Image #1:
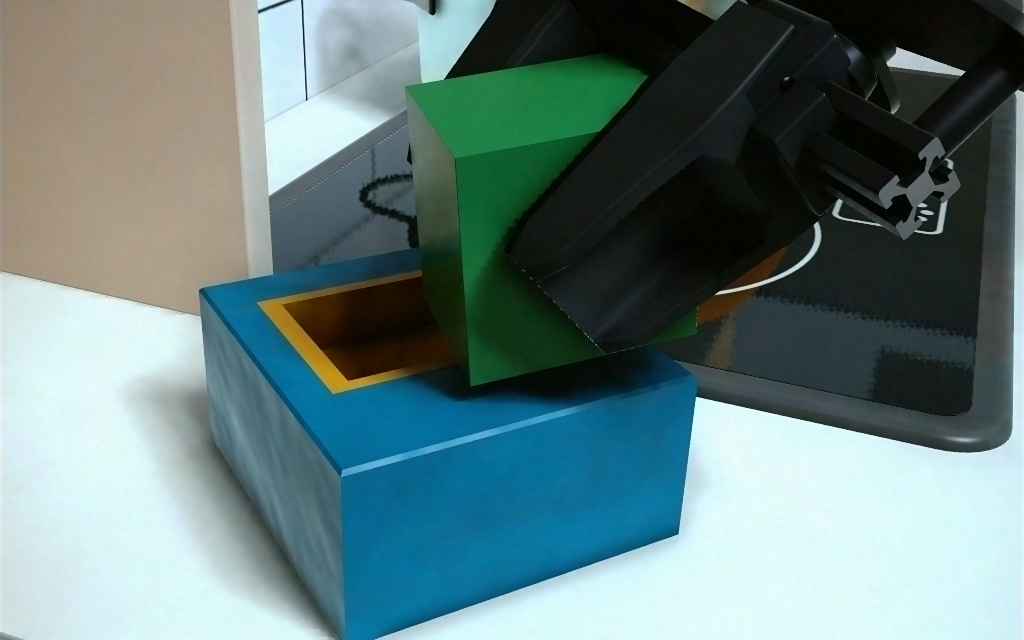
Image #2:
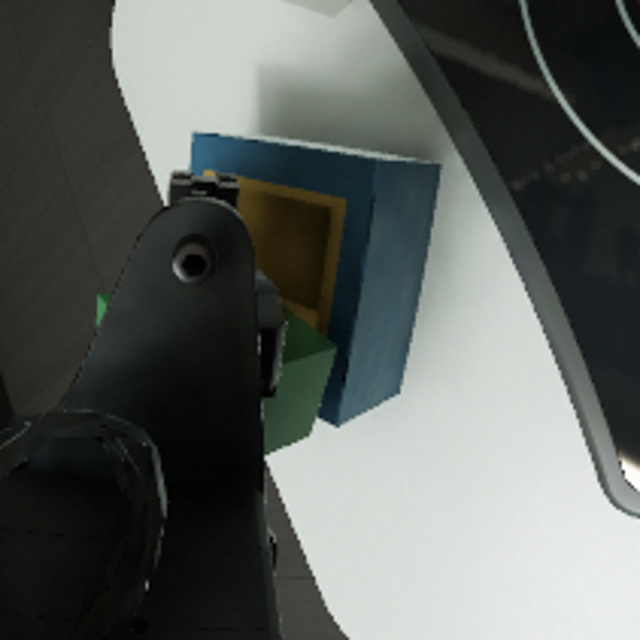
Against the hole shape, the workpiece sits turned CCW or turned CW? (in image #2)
CW
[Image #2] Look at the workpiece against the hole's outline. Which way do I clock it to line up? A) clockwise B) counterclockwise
B
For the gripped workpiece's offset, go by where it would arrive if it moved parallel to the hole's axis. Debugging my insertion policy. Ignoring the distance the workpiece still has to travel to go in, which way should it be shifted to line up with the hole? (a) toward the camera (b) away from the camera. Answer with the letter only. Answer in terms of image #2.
b
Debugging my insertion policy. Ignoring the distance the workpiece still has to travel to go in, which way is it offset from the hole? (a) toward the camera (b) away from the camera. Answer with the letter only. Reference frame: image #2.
a
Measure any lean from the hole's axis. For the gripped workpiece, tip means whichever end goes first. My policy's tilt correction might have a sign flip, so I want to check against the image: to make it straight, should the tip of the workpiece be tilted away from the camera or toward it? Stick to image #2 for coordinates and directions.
The tip should be tilted away from the camera.
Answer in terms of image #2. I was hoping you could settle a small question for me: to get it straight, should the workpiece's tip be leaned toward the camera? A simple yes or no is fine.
No
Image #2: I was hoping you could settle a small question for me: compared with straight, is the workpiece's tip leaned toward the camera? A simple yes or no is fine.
Yes
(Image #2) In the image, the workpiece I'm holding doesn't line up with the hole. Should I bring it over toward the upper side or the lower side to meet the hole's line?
upper
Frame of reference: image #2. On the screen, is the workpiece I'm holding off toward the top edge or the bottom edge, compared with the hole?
bottom
